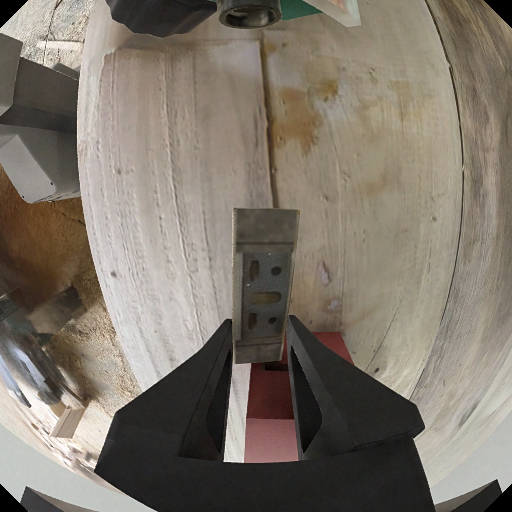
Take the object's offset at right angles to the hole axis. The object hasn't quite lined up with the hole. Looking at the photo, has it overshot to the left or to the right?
It has overshot to the left.
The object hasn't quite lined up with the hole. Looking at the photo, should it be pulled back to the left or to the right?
It should be pulled back to the right.
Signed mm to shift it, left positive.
-19.3 mm
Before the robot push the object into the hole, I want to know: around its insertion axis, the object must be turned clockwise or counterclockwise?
Clockwise
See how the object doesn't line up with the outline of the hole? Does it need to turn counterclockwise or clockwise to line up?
clockwise
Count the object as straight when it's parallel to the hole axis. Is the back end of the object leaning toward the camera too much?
Yes
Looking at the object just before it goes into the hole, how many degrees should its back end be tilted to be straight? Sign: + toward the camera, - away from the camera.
-3.6°
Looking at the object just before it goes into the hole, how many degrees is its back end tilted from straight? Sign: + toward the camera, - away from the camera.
+3.6°
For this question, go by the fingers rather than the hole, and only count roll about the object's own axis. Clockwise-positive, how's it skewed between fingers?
-8.9°
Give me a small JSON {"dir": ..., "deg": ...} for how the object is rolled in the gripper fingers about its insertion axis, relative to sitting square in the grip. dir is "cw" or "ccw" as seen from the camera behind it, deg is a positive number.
{"dir": "ccw", "deg": 8.9}
